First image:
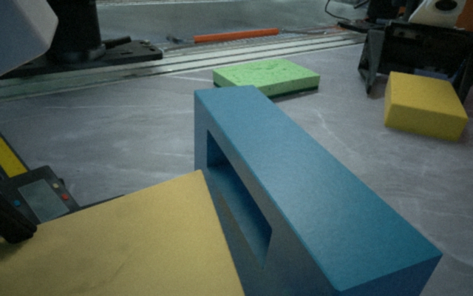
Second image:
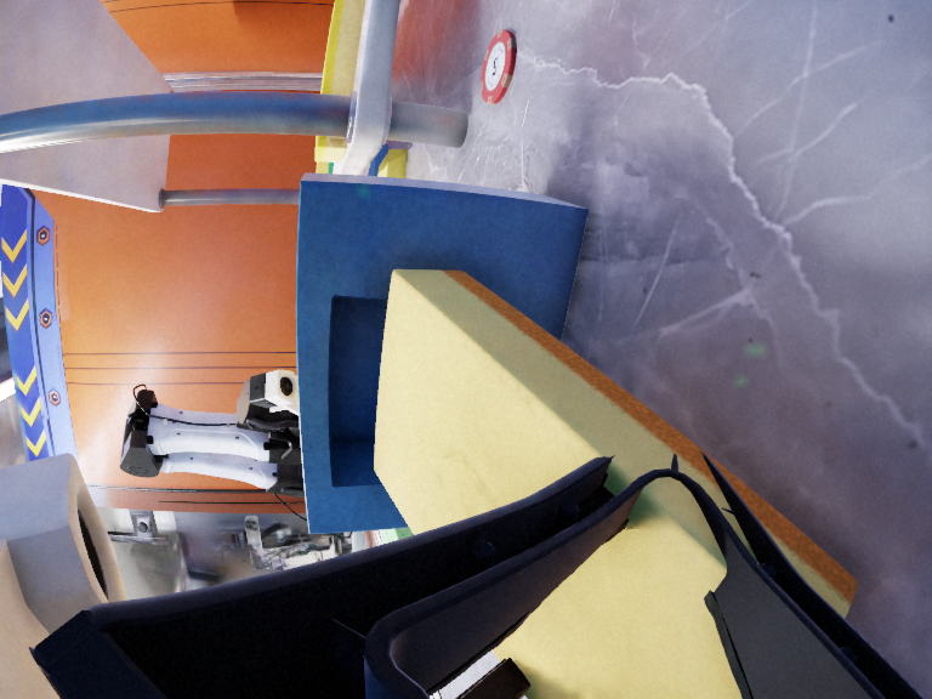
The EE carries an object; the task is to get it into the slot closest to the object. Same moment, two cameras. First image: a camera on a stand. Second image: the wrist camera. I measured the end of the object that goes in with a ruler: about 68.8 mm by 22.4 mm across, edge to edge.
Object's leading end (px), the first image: (225, 236)
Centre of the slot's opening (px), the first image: (231, 189)
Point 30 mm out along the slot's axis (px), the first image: (160, 204)
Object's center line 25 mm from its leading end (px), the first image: (165, 258)
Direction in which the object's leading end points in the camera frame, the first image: [0.94, -0.31, 0.13]
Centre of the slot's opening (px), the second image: (364, 402)
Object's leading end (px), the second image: (412, 376)
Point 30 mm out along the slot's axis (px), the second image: (378, 462)
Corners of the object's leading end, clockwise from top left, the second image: (387, 268), (463, 265), (431, 454), (371, 469)
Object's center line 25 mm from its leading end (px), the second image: (454, 428)
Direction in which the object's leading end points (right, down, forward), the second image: [-0.51, -0.48, 0.71]
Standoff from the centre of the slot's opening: 7 mm
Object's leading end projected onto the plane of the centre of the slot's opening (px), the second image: (407, 366)
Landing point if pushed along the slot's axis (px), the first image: (241, 232)
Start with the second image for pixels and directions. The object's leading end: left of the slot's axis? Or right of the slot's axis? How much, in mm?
Right, 16 mm
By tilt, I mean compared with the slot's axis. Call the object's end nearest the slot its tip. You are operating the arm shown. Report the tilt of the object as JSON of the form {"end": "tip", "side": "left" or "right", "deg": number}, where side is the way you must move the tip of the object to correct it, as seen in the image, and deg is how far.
{"end": "tip", "side": "right", "deg": 12}
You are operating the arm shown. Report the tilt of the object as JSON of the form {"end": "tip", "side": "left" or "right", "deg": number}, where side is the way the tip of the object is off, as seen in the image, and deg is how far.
{"end": "tip", "side": "left", "deg": 12}
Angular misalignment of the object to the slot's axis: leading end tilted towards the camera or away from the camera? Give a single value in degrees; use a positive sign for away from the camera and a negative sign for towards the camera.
-9
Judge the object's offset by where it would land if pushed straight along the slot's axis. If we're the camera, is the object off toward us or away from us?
toward us
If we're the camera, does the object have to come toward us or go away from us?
away from us
